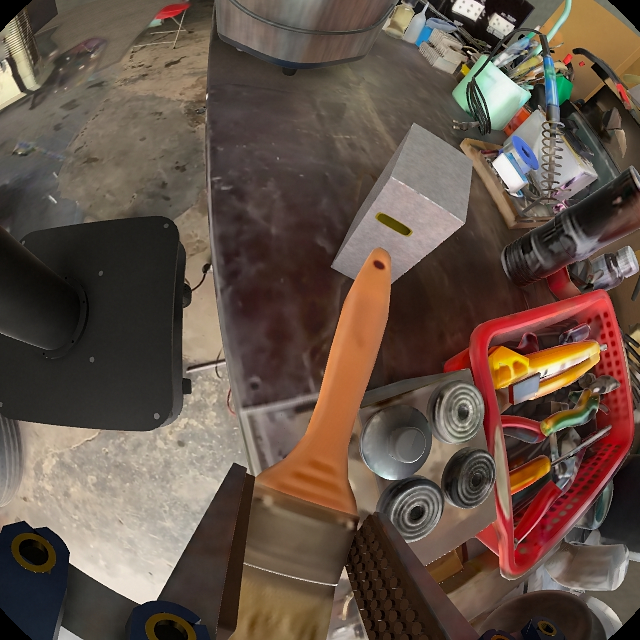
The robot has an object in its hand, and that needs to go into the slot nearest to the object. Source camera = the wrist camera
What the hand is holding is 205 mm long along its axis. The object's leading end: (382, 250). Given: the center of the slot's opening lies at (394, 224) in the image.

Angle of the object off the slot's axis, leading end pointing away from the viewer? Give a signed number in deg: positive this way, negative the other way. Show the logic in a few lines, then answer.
If it were straight, the object would be seen about 53° from end-on
It's seen about 38° from end-on
Its rear end leans 53 - 38 = 15° toward the viewer, so its leading end points away from the viewer
So: 15
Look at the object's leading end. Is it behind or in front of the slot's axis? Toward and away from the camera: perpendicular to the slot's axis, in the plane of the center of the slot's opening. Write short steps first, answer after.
Leading end at (382, 250), slot at (394, 224)
Gap along the axis ≈ 18.9 mm
Pushed straight in, it lands at (391, 226)
Its miss has a component of 3.1 px away from the viewer
Scale that way ≈ 1.12 px/mm
Offset = 3.1 / 1.12 = 2.8 mm
So: Behind
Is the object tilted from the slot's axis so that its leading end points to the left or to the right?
Left
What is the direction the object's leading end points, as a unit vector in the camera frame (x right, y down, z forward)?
[0.30, -0.75, 0.58]
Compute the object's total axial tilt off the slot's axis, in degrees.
16
